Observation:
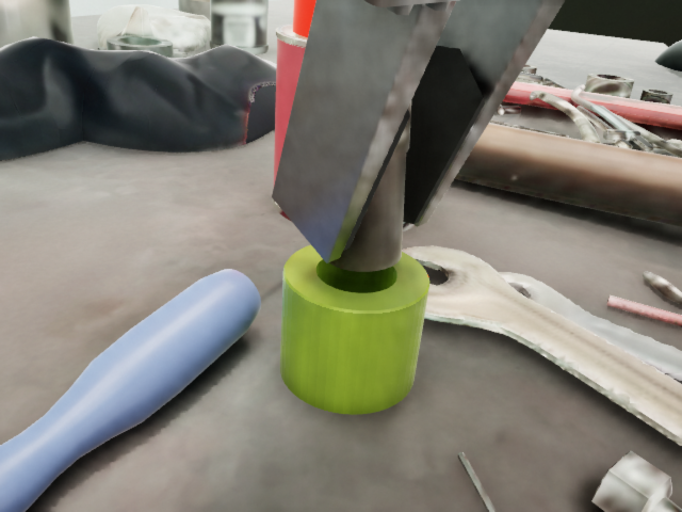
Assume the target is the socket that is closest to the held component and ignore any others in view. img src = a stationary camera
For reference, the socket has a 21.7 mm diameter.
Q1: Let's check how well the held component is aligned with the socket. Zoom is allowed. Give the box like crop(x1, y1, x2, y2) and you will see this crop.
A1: crop(280, 160, 430, 310)
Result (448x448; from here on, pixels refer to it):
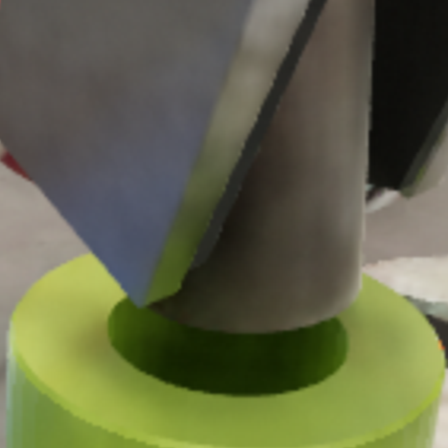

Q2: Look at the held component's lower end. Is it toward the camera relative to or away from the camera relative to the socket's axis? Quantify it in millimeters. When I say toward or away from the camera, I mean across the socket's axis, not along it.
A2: 3.0 mm away

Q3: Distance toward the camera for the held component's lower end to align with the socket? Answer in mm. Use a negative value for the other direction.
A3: +3.0

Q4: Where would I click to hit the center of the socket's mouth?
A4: [228, 332]

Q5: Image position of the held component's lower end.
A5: [246, 279]

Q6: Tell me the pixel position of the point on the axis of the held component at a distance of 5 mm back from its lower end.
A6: [246, 228]

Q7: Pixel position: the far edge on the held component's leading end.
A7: [250, 231]

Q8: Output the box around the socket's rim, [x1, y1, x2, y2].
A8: [107, 276, 349, 396]

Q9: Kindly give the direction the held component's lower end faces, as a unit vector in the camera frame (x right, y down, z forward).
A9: [0.00, 0.90, 0.44]

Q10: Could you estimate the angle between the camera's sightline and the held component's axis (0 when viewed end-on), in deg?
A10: 64

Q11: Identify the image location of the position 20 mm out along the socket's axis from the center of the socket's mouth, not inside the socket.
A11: [249, 123]

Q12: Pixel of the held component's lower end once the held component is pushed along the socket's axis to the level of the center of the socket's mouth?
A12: [242, 317]
